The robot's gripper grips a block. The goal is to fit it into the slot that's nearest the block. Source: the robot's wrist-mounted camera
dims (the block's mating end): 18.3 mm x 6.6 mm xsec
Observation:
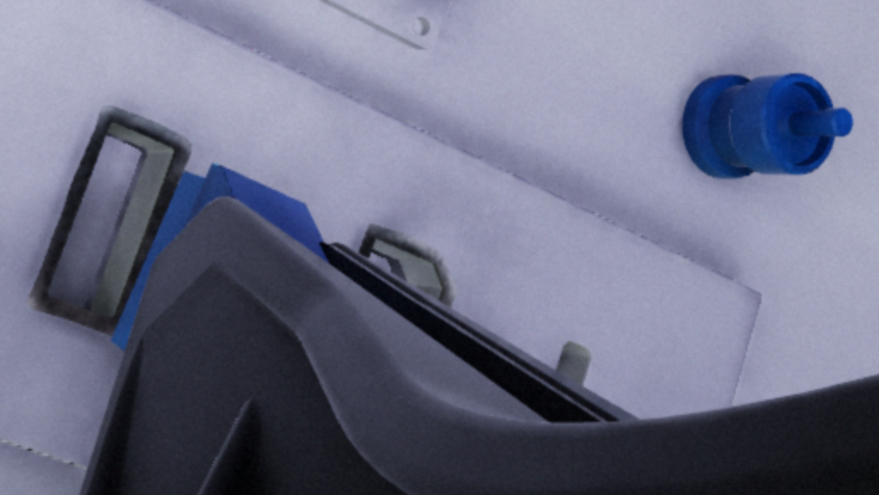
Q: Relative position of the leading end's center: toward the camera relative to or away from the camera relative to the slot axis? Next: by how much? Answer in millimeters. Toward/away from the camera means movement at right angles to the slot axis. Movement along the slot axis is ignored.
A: Away, 1.2 mm

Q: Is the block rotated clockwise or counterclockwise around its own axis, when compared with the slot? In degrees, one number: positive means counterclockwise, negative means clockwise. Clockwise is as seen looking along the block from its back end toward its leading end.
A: -1.0

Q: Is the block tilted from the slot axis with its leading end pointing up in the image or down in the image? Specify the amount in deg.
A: Up, 7.1°

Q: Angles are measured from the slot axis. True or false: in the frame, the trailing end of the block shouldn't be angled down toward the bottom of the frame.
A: True

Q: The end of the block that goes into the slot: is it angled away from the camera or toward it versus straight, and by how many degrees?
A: Away from the camera, 3.0°

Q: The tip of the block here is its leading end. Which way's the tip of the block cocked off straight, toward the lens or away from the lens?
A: Away

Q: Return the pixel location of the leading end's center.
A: [175, 267]

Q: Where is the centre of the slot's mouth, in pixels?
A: [113, 220]

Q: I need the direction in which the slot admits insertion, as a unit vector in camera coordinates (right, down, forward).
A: [-0.44, 0.03, 0.90]

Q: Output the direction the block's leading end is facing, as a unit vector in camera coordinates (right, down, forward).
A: [-0.38, -0.09, 0.92]

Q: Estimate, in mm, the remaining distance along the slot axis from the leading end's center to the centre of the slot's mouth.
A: 15.6 mm

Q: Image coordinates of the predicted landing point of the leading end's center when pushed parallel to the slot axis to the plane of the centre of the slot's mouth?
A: [119, 260]
